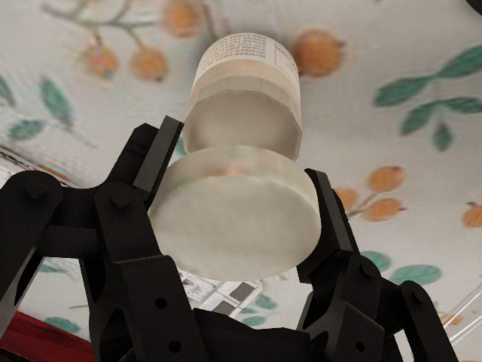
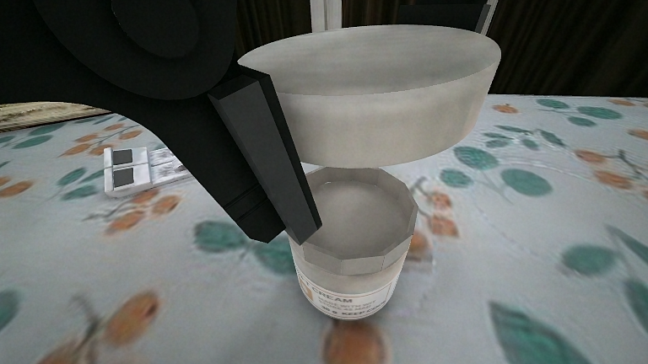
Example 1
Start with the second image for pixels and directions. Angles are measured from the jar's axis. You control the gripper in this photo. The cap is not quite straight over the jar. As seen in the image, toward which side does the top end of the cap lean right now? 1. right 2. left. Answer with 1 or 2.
2
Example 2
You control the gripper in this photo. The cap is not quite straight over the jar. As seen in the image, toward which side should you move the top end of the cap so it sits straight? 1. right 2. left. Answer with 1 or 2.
1
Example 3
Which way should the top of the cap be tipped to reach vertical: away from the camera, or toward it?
away
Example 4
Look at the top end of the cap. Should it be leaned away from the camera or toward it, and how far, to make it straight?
Away from the camera, 3 degrees
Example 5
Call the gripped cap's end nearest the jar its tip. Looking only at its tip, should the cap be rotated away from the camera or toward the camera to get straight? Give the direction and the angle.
Toward the camera, 3°
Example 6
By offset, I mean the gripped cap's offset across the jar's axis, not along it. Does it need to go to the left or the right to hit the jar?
left
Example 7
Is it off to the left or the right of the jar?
right
